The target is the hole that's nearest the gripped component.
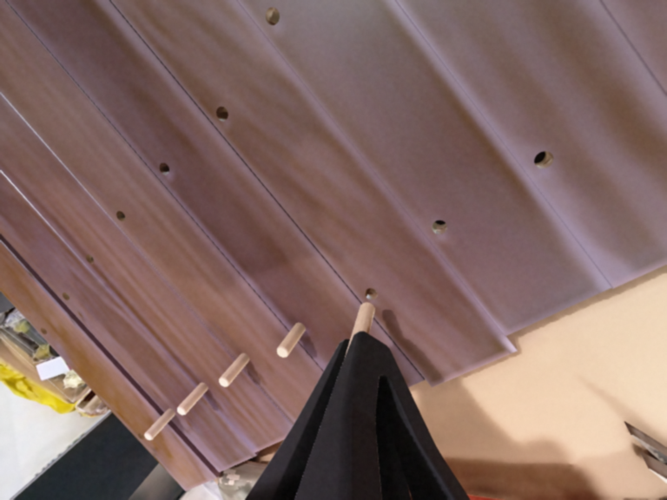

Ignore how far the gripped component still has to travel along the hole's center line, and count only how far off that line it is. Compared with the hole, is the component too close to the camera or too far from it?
Too close
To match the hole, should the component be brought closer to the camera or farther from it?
Farther
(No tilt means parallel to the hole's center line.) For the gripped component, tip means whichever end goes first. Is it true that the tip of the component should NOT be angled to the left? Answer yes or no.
yes
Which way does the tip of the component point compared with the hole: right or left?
Left
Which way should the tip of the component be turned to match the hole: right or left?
Right
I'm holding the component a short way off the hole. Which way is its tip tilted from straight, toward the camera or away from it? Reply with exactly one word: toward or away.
toward
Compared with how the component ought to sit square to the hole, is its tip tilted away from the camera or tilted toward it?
Toward it
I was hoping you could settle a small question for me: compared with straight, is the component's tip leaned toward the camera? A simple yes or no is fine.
Yes
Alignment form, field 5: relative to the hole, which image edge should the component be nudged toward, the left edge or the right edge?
Left edge
